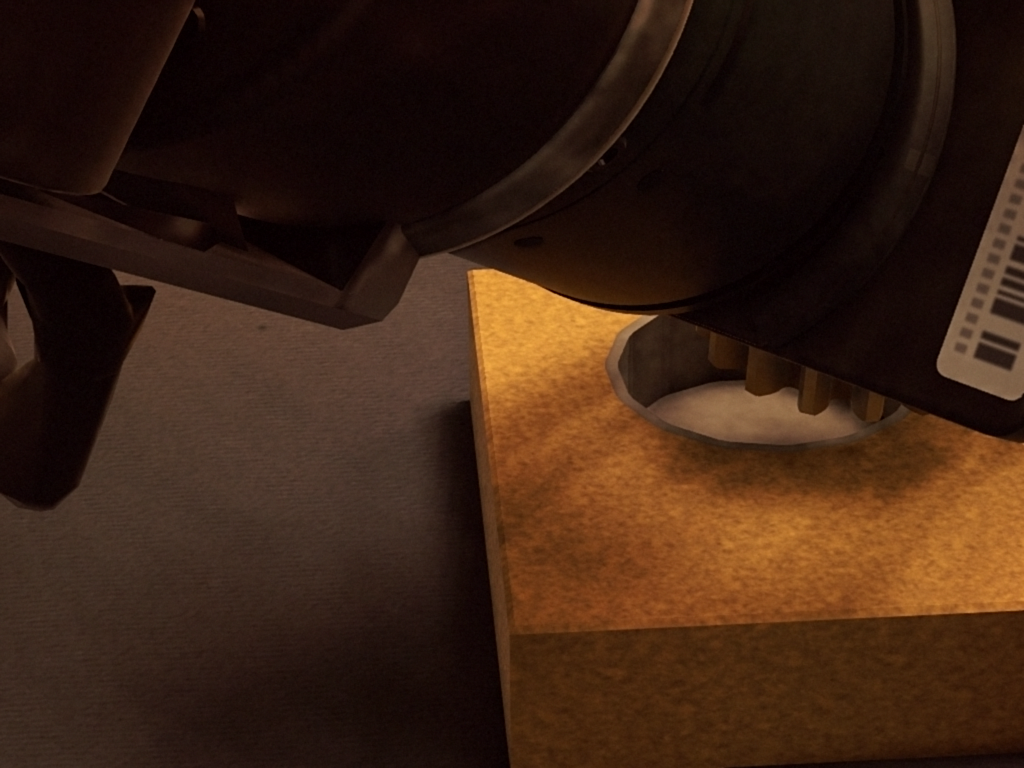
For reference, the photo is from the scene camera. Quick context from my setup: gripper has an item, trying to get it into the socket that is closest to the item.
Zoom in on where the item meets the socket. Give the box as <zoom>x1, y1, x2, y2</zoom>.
<zoom>394, 138, 1024, 768</zoom>
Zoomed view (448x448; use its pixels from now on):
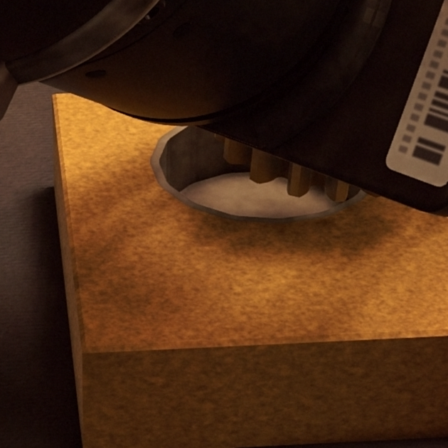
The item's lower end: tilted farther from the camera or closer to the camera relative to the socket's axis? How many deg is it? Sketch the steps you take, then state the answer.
If it were straight, the item would be seen about 60° from end-on
It's seen about 59° from end-on
Its rear end leans 60 - 59 = 1° closer to the camera, so its lower end points farther from the camera
Answer: farther, 1°
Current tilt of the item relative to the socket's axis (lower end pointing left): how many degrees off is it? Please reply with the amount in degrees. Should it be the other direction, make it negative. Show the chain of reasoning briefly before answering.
Lower end at [321, 143]
10 mm back along its center line: [326, 100]
If it were straight, that would be at [323, 99]
The difference has a component of 3.1 px right
At about 5.12 px/mm, that's 3.1 / 5.12 = 0.6 mm
Its rear end leans asin(0.6 / 10) = 3° that way, so its lower end points left
Answer: 3
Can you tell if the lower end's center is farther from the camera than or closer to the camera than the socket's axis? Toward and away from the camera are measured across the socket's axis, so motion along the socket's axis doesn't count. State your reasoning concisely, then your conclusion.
Lower end at [321, 143], socket at [265, 162]
Gap along the axis ≈ 10.9 mm
Pushed straight in, it lands at [318, 190]
Its miss has a component of 25.7 px closer to the camera
Scale that way ≈ 2.51 px/mm
Offset = 25.7 / 2.51 = 10.2 mm
Answer: closer
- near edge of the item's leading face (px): [319, 201]
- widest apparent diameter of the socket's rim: 210 px
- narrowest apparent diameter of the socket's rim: 106 px
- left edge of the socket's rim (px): [159, 157]
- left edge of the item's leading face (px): [214, 133]
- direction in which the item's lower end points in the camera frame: [-0.05, 0.84, 0.54]
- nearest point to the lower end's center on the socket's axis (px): [266, 116]
